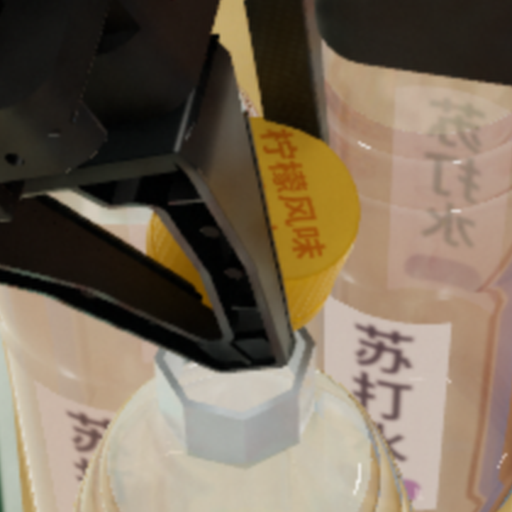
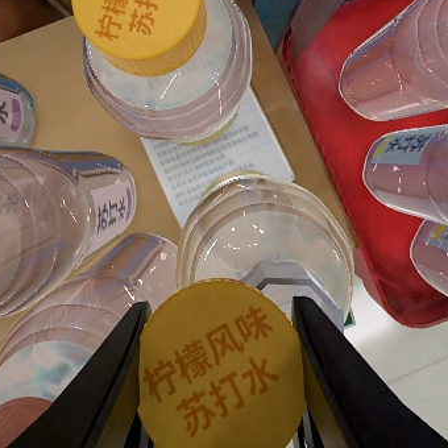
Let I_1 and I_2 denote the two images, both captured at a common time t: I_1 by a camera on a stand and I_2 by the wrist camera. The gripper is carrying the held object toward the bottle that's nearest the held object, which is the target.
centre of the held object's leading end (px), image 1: (240, 255)
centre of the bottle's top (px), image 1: (234, 351)
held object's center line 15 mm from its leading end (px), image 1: (263, 208)
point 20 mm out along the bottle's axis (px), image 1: (231, 281)
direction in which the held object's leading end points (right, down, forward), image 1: [-0.30, 0.45, 0.84]
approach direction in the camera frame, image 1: [-0.03, 0.52, 0.85]
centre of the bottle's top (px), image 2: (287, 334)
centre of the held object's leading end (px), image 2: (220, 357)
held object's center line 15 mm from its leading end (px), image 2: (219, 370)
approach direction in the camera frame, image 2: [0.06, 0.05, 1.00]
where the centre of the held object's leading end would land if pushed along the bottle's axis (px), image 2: (220, 346)
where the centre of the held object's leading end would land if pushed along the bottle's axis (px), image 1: (241, 273)

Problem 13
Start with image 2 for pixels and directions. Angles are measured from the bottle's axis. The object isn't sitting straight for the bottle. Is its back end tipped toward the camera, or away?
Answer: Toward

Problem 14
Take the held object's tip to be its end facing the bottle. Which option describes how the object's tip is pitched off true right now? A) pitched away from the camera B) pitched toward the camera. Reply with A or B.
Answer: A

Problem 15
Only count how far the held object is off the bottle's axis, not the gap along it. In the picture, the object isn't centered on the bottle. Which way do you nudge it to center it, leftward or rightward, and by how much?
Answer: Rightward, 14.9 mm

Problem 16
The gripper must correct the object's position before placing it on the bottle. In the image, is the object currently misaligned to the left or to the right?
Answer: To the left

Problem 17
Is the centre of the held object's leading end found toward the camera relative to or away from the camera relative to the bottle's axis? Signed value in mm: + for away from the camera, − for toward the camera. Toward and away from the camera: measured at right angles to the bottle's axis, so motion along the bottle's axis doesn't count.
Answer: 0.3

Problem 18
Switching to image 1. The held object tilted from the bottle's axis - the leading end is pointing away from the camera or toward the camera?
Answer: away
